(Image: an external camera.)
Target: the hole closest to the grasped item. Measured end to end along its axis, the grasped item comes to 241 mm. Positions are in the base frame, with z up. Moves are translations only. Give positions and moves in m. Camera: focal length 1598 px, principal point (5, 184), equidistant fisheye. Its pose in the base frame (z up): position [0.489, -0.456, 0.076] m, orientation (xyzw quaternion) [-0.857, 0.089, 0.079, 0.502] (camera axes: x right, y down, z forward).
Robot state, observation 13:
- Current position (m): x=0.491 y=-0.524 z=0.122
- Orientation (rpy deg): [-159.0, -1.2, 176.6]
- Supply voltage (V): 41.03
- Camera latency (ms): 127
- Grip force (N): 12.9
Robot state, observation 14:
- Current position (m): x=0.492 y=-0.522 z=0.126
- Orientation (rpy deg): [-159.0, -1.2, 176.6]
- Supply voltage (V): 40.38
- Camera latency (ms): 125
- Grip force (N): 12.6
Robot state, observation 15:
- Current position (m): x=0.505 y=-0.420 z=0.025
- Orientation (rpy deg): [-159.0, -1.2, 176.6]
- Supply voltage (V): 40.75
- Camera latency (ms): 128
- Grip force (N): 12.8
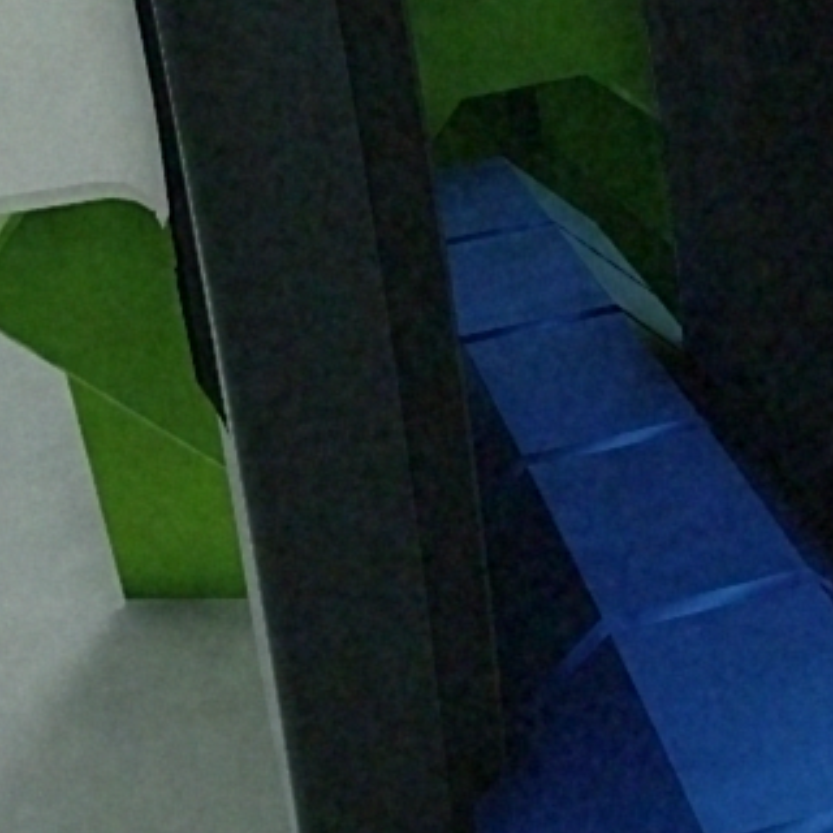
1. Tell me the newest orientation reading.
[-159.0, -1.2, 176.6]
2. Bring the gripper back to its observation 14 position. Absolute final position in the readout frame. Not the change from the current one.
x=0.492 y=-0.522 z=0.126
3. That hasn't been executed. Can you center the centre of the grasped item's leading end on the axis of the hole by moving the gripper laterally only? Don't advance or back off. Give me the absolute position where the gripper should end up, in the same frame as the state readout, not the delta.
x=0.511 y=-0.420 z=0.026
